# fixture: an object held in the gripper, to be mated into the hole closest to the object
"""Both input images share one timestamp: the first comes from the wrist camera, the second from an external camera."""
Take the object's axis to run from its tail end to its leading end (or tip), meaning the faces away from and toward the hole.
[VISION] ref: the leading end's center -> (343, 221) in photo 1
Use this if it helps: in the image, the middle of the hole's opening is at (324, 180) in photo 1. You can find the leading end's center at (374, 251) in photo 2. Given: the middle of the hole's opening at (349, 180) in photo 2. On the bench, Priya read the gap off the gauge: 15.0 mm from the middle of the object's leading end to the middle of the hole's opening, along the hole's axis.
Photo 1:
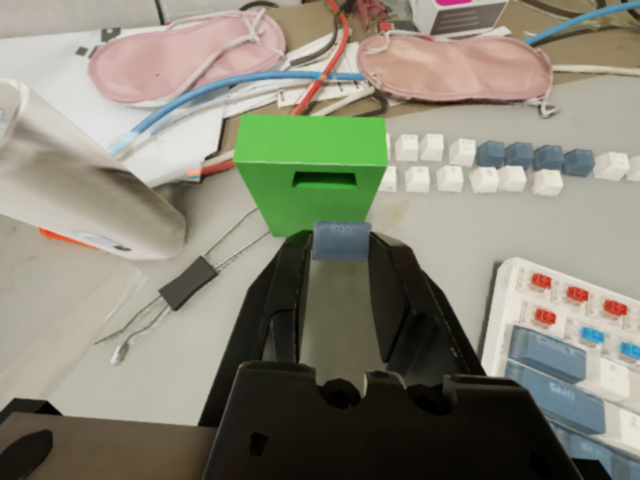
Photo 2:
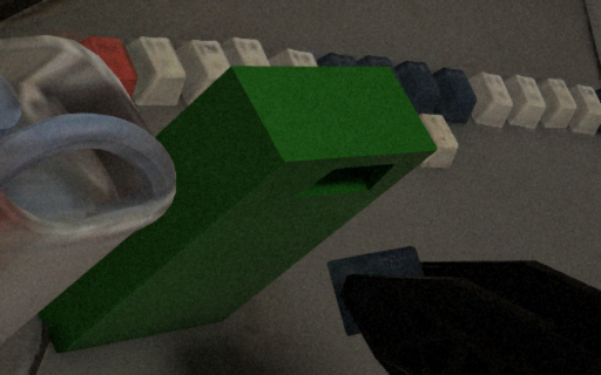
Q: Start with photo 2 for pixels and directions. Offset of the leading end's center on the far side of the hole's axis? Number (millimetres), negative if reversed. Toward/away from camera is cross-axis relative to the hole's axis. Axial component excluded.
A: 12.4
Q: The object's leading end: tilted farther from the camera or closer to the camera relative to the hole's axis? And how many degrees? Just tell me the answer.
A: closer, 10°
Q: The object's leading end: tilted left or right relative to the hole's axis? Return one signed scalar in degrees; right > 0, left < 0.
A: 15
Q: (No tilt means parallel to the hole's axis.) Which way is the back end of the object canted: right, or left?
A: It's canted left.
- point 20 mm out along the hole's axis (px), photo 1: (323, 222)
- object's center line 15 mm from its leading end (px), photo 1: (342, 254)
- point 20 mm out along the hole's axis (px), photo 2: (389, 252)
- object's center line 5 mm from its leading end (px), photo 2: (379, 271)
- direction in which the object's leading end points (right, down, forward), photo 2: [-0.25, -0.96, 0.10]
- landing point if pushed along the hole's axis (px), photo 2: (345, 198)
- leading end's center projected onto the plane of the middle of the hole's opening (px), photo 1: (343, 192)
